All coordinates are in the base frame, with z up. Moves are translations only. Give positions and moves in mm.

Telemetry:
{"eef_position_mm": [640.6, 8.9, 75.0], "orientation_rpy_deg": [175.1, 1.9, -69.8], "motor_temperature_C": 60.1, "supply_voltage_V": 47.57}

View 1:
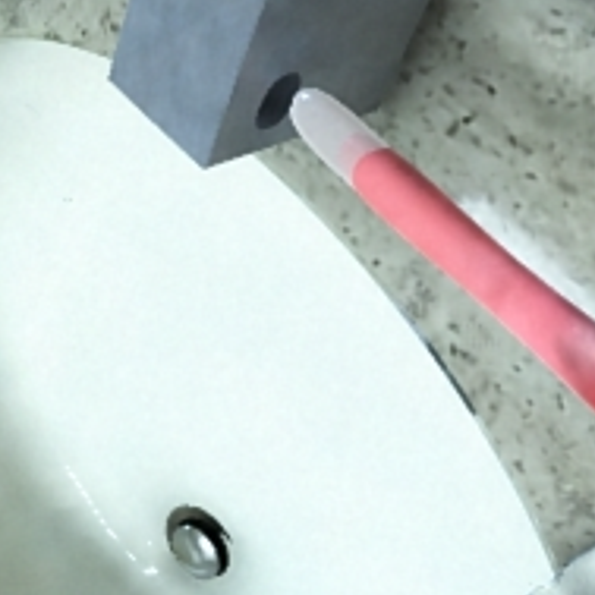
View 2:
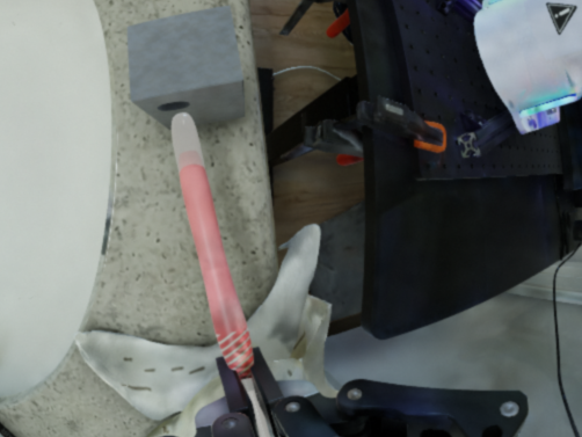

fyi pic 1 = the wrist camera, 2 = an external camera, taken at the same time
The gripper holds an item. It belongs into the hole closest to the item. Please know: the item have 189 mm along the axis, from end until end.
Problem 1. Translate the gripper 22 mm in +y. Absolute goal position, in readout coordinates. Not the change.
[640.6, 30.9, 75.0]

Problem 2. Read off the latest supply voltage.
47.57 V
